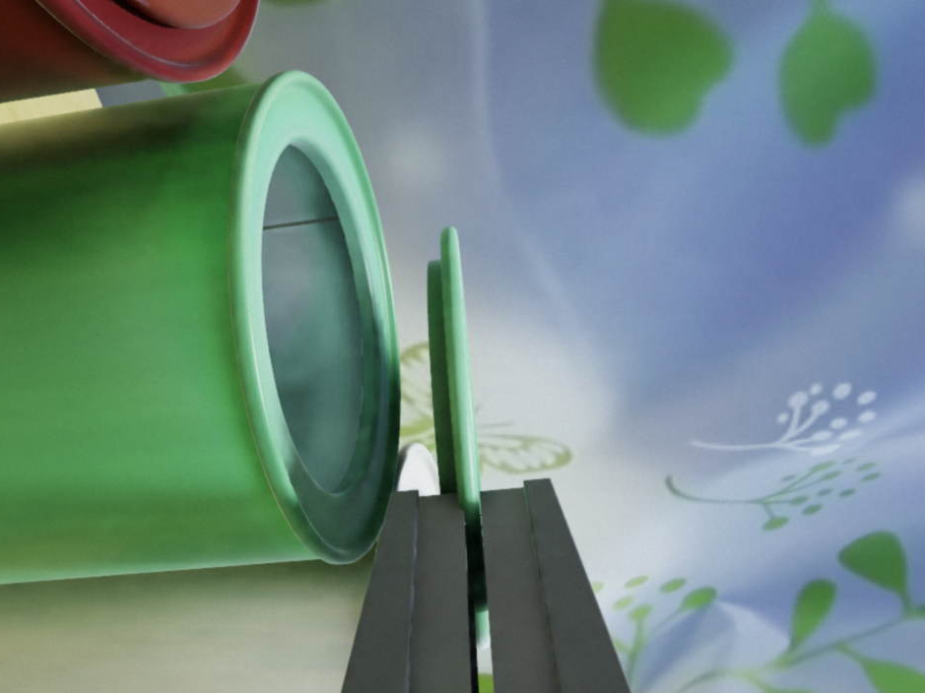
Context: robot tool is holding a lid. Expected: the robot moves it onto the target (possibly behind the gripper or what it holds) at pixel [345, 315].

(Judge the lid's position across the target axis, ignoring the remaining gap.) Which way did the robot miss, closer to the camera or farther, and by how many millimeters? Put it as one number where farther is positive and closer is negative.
+3.3 mm

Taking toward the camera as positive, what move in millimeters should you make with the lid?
3.3 mm

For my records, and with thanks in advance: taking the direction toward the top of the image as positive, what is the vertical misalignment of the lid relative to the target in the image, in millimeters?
-27.3 mm

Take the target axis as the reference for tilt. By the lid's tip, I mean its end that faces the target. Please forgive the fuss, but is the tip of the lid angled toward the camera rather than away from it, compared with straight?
Yes

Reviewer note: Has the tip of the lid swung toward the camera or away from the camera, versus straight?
The tip has swung 7.1° toward the camera.

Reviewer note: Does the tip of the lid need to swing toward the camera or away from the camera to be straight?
The tip needs to swing 7.1° away from the camera.
